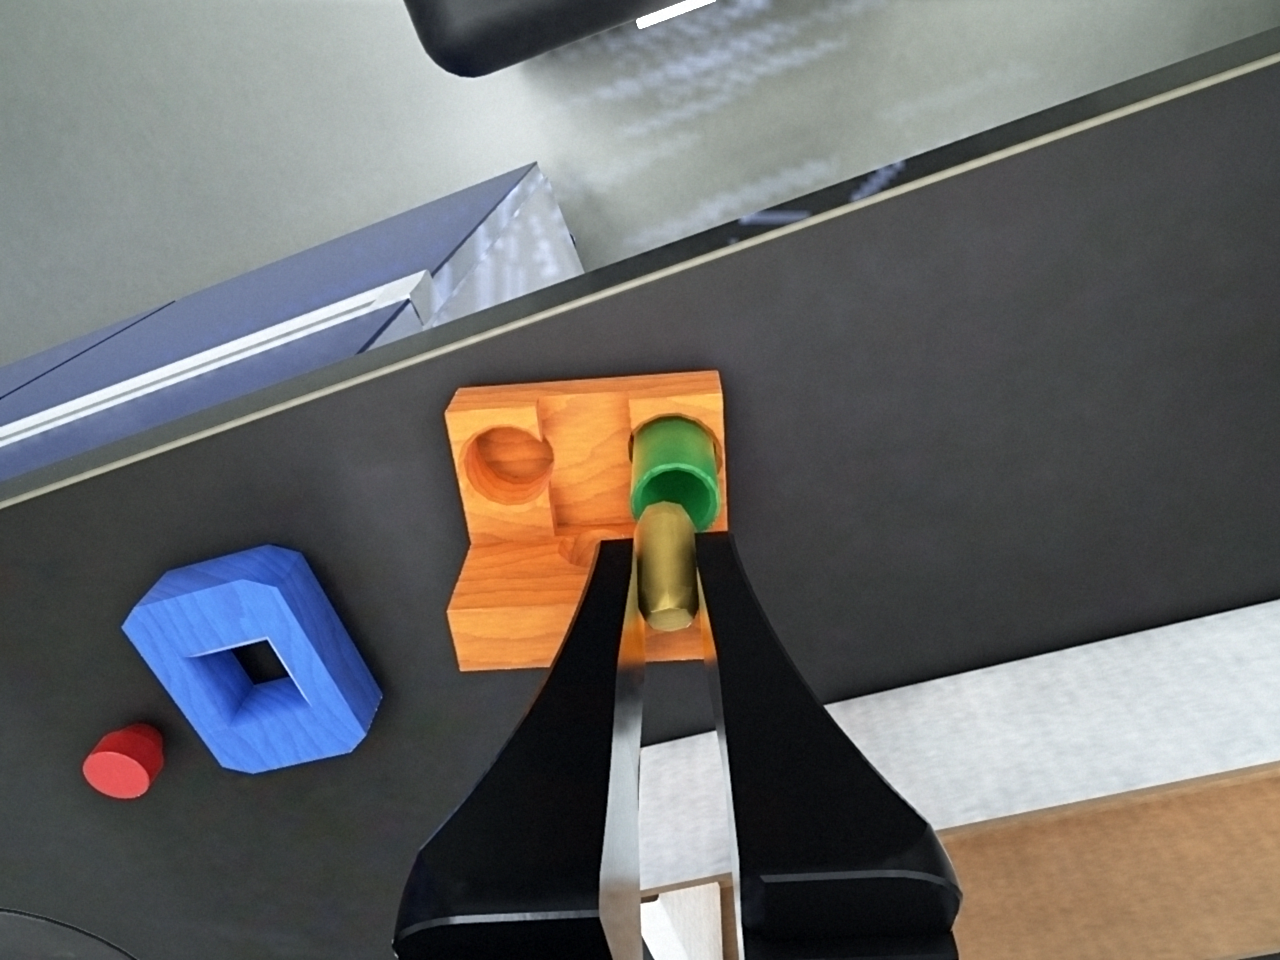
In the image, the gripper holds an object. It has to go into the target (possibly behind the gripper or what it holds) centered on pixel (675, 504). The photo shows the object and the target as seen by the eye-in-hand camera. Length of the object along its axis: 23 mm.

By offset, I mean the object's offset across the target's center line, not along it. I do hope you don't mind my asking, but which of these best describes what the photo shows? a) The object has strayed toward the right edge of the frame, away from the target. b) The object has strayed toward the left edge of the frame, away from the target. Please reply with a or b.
b
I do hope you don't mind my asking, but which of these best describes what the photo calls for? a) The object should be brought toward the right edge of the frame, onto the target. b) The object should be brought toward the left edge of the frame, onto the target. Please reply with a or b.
a
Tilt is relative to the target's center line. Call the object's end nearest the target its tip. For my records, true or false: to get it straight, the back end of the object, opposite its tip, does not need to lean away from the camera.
True
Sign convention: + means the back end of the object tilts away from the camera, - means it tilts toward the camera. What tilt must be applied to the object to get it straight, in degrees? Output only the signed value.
-24
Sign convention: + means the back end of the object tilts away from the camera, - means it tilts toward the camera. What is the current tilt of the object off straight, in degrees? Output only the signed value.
+24
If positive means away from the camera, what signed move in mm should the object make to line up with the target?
+1.6 mm
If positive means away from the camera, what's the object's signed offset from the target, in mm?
-1.6 mm
